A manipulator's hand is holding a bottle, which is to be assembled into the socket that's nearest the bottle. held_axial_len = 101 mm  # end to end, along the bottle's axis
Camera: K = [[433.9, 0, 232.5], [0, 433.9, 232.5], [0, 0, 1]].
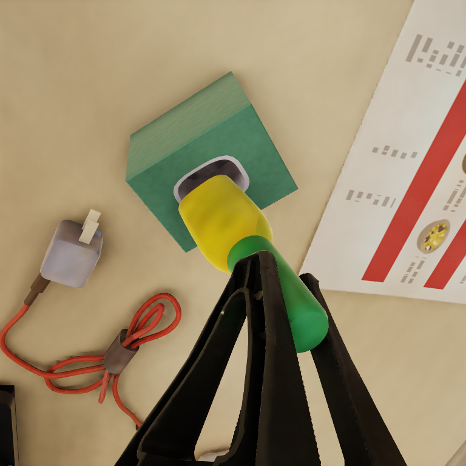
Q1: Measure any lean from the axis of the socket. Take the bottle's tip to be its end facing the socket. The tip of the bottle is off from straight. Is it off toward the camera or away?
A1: away

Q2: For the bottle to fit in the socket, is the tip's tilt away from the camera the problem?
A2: Yes

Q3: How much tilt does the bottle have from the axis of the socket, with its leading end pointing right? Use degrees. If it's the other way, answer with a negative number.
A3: -11

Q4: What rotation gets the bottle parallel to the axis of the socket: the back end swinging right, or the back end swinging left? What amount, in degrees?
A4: left, 11°

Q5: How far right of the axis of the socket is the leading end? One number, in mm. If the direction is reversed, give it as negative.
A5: -3.0

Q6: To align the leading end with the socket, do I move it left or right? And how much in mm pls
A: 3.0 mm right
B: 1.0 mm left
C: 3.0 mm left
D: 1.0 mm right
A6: A

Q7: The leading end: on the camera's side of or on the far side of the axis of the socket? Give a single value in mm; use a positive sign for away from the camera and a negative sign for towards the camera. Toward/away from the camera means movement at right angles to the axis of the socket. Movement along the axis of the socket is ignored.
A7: 2.0

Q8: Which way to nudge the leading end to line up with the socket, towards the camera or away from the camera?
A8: towards

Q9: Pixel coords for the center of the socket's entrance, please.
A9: (211, 187)

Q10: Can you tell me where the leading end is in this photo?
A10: (208, 200)

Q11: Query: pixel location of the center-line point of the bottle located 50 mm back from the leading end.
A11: (245, 250)

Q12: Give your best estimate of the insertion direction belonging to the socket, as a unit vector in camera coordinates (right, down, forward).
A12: [-0.15, -0.55, 0.82]

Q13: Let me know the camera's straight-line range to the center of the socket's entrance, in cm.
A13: 21.1 cm

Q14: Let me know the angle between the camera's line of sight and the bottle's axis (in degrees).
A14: 28°

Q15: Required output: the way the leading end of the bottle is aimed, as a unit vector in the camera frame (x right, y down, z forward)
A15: [-0.33, -0.44, 0.84]

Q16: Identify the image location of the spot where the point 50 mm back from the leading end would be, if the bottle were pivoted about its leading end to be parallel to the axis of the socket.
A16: (222, 265)

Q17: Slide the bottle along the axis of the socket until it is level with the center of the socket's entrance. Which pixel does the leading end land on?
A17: (206, 192)
